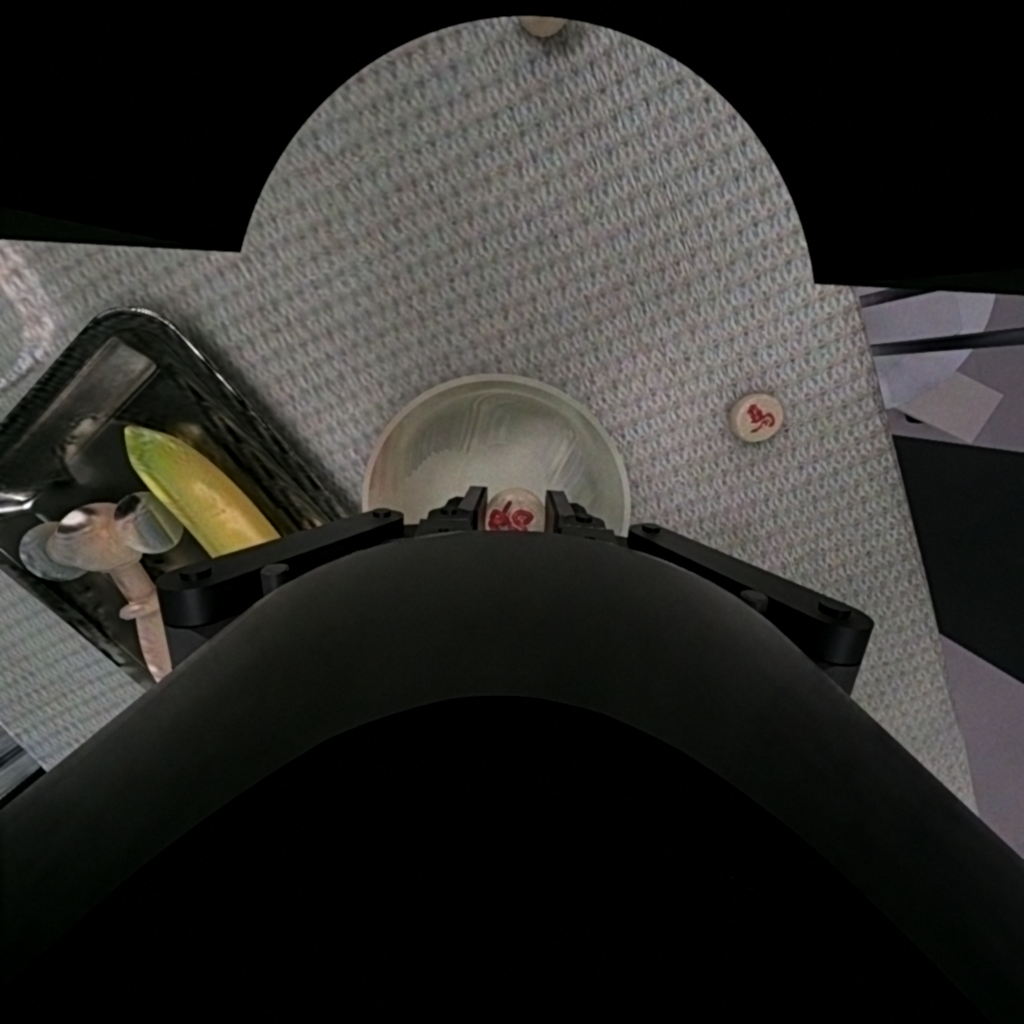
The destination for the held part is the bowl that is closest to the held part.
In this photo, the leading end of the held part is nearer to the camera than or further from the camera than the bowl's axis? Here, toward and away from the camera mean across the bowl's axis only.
nearer
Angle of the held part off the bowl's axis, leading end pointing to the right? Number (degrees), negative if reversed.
-1
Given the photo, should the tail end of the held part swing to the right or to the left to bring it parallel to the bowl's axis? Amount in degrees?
left, 1°
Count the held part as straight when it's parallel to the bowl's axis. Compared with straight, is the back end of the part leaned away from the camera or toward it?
Away from the camera
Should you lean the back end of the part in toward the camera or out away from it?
toward
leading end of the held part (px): (515, 514)
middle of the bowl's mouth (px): (495, 514)
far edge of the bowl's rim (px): (478, 625)
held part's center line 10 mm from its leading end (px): (515, 523)
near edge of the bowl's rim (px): (514, 382)
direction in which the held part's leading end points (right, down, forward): [0.02, -0.35, 0.94]
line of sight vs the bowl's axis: 17°
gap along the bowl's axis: 15.7 mm
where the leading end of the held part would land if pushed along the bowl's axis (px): (516, 503)
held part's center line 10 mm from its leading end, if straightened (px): (514, 521)
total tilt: 4°
